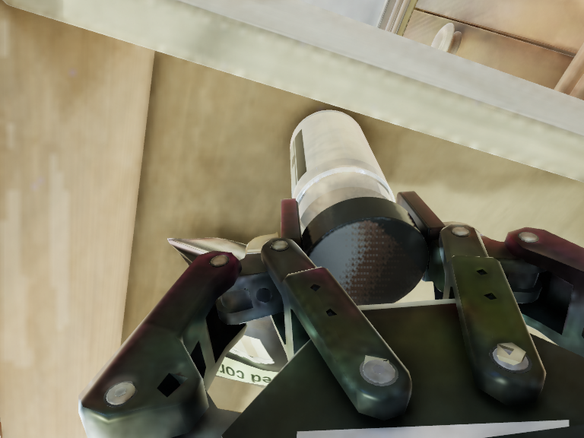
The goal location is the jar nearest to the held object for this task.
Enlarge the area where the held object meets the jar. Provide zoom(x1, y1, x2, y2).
zoom(260, 150, 450, 340)
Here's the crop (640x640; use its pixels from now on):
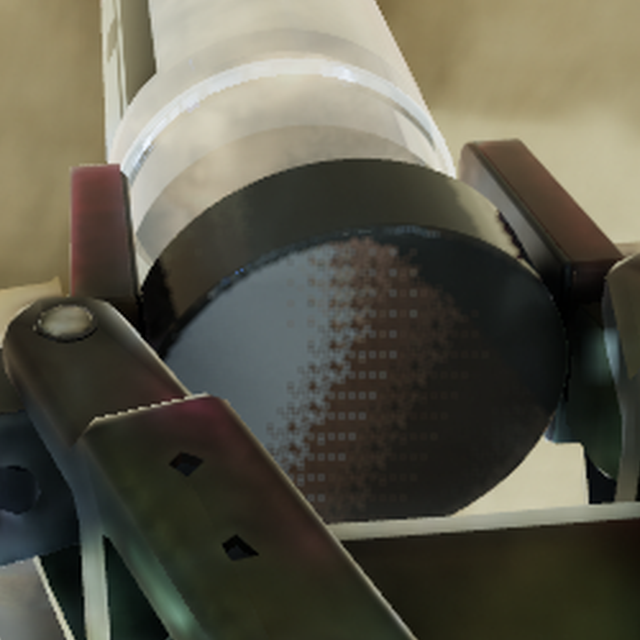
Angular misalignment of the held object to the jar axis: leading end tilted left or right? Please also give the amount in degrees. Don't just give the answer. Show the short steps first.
Leading end at (328, 328)
10 mm back along its center line: (350, 389)
If it were straight, that would be at (343, 385)
The difference has a component of 6.2 px right
At about 9.76 px/mm, that's 6.2 / 9.76 = 0.6 mm
Its back end leans asin(0.6 / 10) = 3° that way, so its leading end points left
So: left, 3°
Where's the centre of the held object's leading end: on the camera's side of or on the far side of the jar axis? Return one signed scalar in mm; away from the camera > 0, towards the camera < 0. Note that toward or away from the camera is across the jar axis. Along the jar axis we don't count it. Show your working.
Leading end at (328, 328), jar at (298, 277)
Gap along the axis ≈ 7.7 mm
Pushed straight on, it lands at (318, 288)
Its miss has a component of 15.2 px away from the camera
Scale that way ≈ 7.15 px/mm
Offset = 15.2 / 7.15 = 2.1 mm
So: 2.1
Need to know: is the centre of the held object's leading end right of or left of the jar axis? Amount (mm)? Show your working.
Leading end at (328, 328), jar at (298, 277)
Gap along the axis ≈ 7.7 mm
Pushed straight on, it lands at (318, 288)
Its miss has a component of 17.6 px right
Scale that way ≈ 8.82 px/mm
Offset = 17.6 / 8.82 = 2.0 mm
So: right, 2.0 mm
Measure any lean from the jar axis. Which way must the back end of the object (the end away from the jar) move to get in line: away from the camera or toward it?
Toward it
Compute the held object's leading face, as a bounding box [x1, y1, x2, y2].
[127, 156, 529, 473]
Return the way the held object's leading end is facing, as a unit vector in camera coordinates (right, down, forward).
[-0.09, -0.58, 0.81]
